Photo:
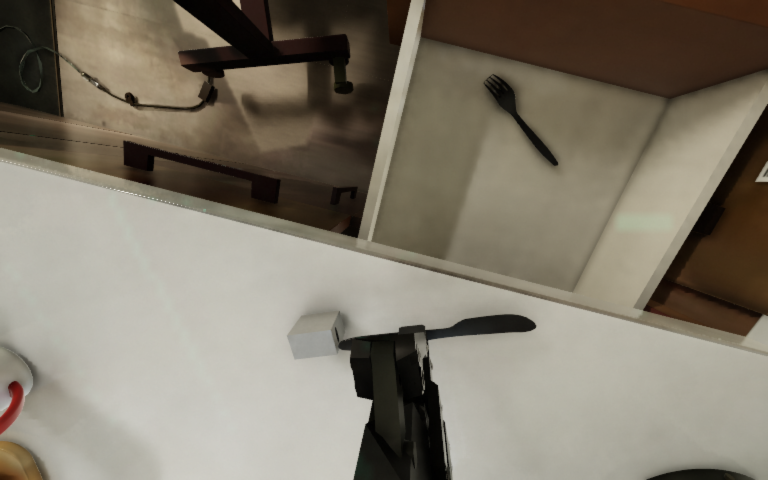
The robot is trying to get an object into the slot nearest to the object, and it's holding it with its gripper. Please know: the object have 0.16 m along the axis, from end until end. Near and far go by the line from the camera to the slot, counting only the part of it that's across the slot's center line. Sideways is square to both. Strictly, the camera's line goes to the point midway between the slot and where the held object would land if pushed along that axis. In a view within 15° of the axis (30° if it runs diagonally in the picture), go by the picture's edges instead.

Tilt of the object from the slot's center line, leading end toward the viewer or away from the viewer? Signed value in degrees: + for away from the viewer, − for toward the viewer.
0
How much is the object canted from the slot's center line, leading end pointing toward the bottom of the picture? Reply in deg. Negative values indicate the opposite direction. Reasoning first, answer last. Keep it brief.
Leading end at (338, 346)
50 mm back along its center line: (396, 338)
If it were straight, that would be at (396, 339)
The difference has a component of 0.6 px toward the top of the picture
At about 1.32 px/mm, that's 0.6 / 1.32 = 0.5 mm
Its back end leans asin(0.5 / 50) = 1° that way, so its leading end points toward the bottom of the picture
=> +1
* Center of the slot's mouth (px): (337, 334)
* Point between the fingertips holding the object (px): (413, 336)
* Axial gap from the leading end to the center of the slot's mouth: 2.5 mm
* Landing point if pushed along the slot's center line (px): (335, 346)
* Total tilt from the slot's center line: 1°
